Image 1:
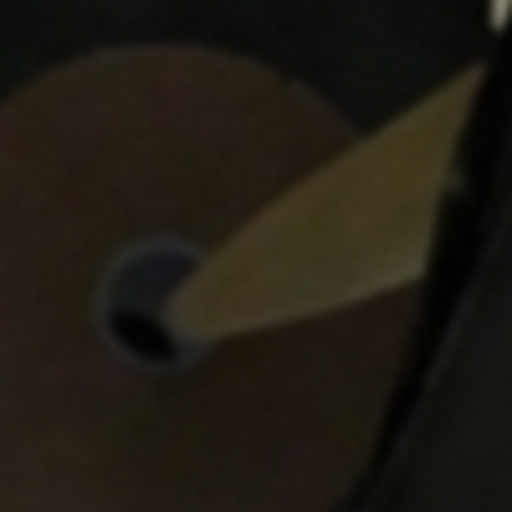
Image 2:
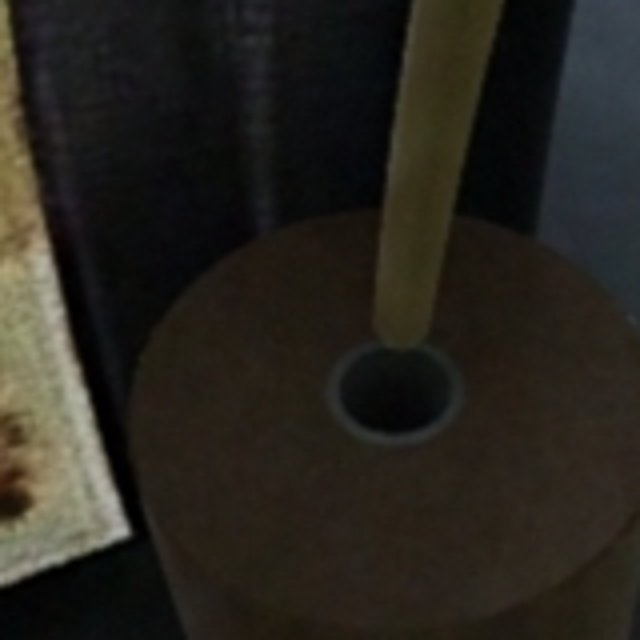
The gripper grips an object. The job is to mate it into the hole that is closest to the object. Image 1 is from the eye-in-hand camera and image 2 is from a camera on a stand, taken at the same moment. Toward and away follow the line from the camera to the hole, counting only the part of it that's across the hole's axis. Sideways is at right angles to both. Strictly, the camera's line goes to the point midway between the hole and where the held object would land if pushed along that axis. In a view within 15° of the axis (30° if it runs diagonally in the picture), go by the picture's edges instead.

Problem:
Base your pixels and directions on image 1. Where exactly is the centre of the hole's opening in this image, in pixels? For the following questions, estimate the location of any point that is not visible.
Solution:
(162, 305)

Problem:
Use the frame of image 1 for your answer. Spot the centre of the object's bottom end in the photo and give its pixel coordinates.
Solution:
(190, 313)

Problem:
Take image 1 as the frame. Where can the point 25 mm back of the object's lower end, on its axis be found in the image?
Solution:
(223, 296)

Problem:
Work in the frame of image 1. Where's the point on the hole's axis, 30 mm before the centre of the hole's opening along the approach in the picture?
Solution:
(210, 232)

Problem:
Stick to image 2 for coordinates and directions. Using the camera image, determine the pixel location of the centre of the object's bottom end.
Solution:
(399, 334)

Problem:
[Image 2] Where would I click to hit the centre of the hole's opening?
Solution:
(395, 389)

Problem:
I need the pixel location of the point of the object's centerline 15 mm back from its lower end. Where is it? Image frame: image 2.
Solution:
(428, 147)

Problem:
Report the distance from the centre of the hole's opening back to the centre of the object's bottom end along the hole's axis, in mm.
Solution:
3

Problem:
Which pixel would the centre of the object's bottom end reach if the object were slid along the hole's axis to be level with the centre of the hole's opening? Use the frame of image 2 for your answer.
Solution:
(400, 367)

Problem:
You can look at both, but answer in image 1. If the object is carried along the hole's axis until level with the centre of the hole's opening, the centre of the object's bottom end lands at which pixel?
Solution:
(186, 320)

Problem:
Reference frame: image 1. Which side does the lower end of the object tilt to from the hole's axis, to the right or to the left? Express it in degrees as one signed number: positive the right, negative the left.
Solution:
1

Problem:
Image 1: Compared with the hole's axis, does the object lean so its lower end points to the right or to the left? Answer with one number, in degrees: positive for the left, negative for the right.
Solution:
-1

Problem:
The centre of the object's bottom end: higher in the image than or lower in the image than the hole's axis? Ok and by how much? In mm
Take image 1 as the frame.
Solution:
1 mm lower

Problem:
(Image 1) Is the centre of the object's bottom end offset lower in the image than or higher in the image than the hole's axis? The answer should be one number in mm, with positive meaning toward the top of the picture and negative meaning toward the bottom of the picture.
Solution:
-1

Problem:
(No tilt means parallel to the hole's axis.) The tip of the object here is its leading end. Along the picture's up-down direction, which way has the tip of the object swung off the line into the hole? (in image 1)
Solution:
Upward

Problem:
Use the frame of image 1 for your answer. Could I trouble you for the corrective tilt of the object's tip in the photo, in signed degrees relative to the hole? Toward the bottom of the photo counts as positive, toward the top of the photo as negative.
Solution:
+6°
